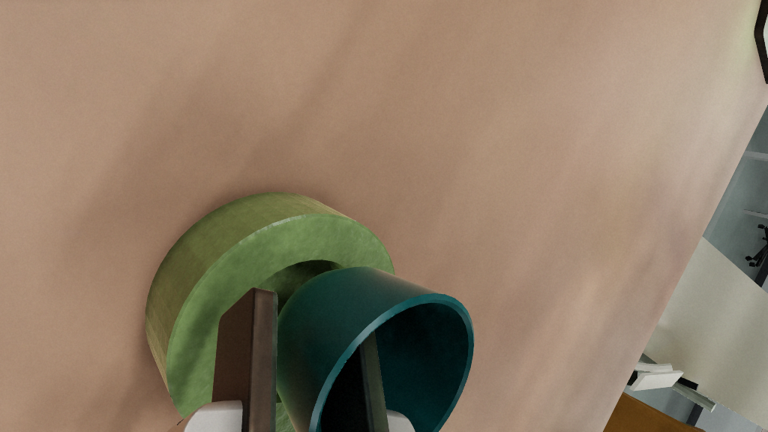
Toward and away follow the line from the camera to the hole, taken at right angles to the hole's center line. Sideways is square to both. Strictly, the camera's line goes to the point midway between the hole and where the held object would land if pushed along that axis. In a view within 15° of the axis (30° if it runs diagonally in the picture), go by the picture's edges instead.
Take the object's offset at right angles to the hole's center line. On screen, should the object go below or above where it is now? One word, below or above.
below
